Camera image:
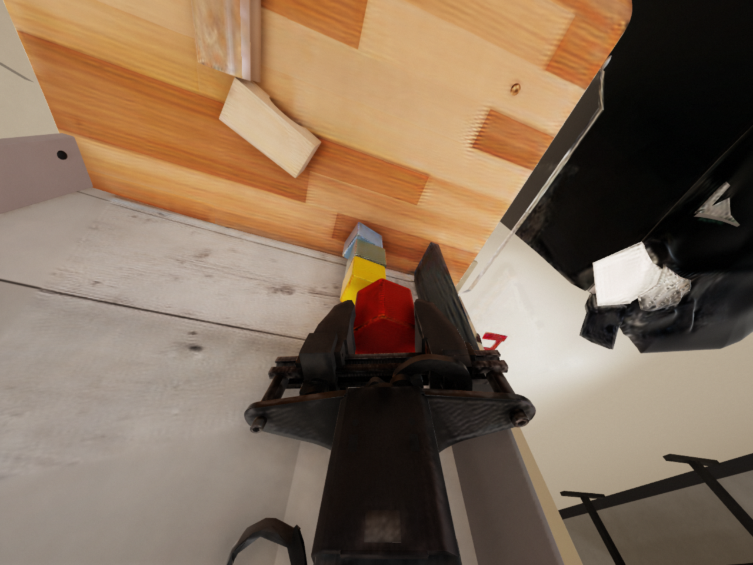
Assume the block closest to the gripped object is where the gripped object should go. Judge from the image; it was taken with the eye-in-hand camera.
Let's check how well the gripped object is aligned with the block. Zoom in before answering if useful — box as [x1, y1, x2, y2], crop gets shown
[300, 210, 460, 370]
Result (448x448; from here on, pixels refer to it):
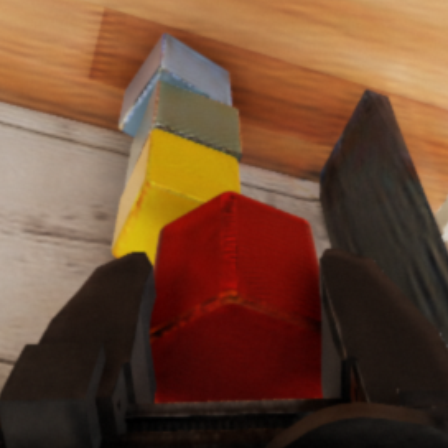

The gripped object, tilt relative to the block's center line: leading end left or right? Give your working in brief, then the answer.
Leading end at [236, 260]
30 mm back along its center line: [238, 341]
If it were straight, that would be at [242, 352]
The difference has a component of 3.9 px left
At about 4.6 px/mm, that's 3.9 / 4.6 = 0.8 mm
Its tail end leans asin(0.8 / 30) = 2° that way, so its leading end points right
Final answer: right

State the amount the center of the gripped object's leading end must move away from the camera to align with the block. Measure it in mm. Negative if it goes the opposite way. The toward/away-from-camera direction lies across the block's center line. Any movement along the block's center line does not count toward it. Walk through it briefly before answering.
Leading end at [236, 260], block at [174, 237]
Gap along the axis ≈ 17.3 mm
Pushed straight on, it lands at [234, 218]
Its miss has a component of 18.4 px closer to the camera
Scale that way ≈ 2.79 px/mm
Offset = 18.4 / 2.79 = 6.6 mm
Final answer: 6.6

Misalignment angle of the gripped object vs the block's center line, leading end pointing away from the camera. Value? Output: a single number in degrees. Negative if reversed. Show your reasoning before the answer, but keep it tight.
Leading end at [236, 260]
30 mm back along its center line: [238, 341]
If it were straight, that would be at [242, 352]
The difference has a component of 10.2 px closer to the camera
At about 3.08 px/mm, that's 10.2 / 3.08 = 3.3 mm
Its tail end leans asin(3.3 / 30) = 6° that way, so its leading end points farther from the camera
Final answer: 6
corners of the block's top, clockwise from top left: [145, 182], [241, 215], [200, 285], [110, 257]
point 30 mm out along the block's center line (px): [170, 315]
